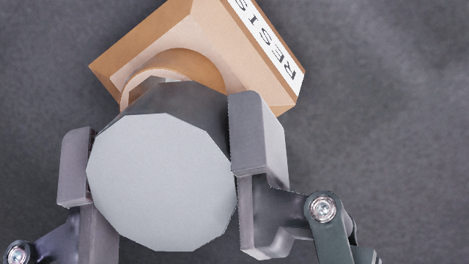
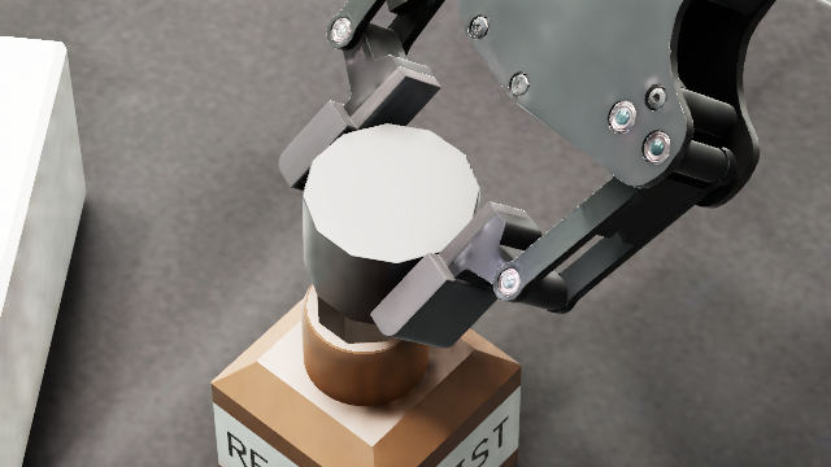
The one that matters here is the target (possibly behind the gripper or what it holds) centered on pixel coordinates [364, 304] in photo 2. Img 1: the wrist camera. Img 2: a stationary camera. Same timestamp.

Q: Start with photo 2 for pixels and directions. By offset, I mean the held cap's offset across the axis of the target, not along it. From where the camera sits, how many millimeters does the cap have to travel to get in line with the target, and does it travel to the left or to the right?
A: 5.4 mm, to the left

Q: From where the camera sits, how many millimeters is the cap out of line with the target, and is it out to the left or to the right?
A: 5.4 mm, to the right

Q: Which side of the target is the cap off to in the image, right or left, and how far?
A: Right, 5.4 mm

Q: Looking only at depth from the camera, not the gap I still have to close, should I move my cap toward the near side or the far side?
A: Toward the near side.

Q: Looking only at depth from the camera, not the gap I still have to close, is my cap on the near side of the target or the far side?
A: It's on the far side.

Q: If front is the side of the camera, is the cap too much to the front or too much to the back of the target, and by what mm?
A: Too much to the back, 8.6 mm.
